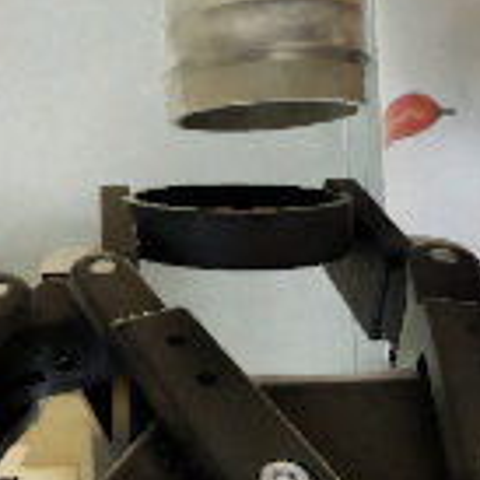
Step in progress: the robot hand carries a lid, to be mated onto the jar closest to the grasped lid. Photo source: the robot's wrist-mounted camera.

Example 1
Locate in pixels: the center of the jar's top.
[264, 117]

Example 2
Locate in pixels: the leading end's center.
[234, 195]

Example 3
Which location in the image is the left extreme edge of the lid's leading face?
[123, 194]

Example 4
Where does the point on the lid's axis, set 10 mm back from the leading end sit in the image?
[234, 239]

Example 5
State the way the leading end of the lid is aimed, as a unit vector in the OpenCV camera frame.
[-0.02, -0.99, -0.14]

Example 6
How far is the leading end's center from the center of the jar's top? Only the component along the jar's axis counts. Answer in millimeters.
17.4 mm

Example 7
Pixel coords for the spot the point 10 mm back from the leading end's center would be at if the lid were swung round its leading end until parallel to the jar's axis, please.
[236, 240]

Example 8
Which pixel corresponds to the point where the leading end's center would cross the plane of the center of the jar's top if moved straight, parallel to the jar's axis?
[230, 117]

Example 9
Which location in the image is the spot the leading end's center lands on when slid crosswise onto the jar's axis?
[268, 194]

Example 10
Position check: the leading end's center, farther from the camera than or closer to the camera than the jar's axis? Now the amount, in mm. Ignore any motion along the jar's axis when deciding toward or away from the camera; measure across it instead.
Can't tell exactly from this view: somewhere between 16.0 mm closer and 5.0 mm farther. A closer look or another angle would help.

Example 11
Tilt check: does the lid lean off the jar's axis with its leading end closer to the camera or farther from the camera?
closer

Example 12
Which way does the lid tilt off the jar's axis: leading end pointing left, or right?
right
